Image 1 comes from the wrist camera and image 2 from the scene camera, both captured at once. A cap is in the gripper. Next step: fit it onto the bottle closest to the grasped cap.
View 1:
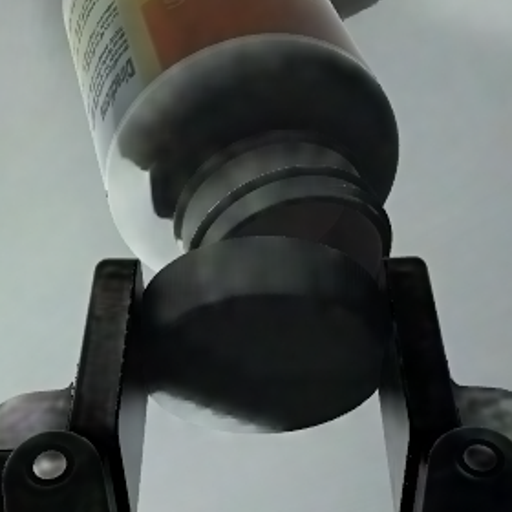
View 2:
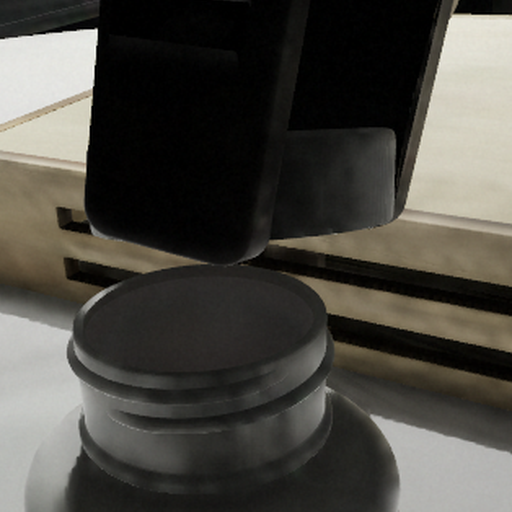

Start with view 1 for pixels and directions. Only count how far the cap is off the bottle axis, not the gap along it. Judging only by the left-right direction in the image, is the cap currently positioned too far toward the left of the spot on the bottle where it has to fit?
Yes
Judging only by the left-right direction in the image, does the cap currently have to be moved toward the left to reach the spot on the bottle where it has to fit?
No
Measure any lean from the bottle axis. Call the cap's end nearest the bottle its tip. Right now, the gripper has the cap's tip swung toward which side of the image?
Right
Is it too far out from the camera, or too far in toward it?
Too far in toward the camera, 4 mm.
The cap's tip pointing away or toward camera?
toward
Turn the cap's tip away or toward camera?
away
